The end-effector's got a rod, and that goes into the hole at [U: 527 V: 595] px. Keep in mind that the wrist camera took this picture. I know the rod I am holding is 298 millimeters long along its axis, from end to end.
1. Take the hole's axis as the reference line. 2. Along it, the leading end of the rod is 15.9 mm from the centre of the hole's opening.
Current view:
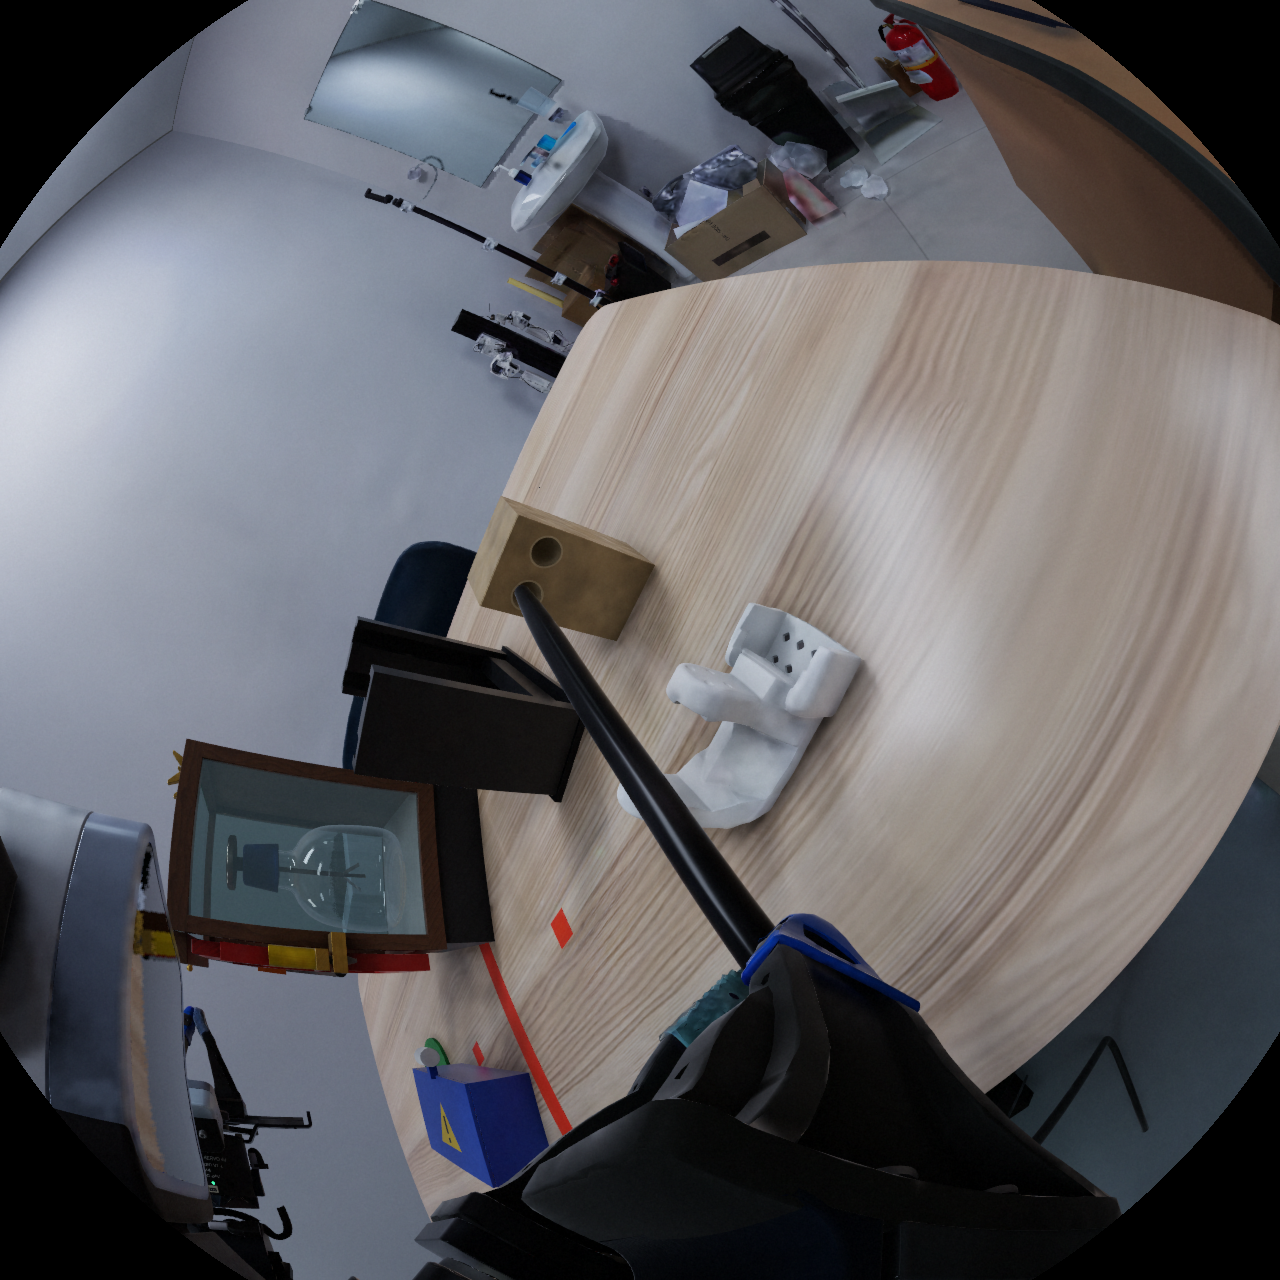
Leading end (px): (521, 590)
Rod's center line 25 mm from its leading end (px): (534, 613)
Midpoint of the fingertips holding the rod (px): (786, 941)
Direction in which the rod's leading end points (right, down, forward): [-0.43, -0.48, 0.76]
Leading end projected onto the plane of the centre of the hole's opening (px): (513, 577)

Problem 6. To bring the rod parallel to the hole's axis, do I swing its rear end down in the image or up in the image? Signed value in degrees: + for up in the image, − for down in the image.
-1

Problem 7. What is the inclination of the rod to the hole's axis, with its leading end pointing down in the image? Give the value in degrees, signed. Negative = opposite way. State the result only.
1

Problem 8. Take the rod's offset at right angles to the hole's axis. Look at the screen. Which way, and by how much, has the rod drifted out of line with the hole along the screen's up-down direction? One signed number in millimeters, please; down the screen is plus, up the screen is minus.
-11.9 mm

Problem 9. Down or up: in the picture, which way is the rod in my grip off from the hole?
up

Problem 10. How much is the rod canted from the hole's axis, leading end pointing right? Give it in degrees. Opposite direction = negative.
1
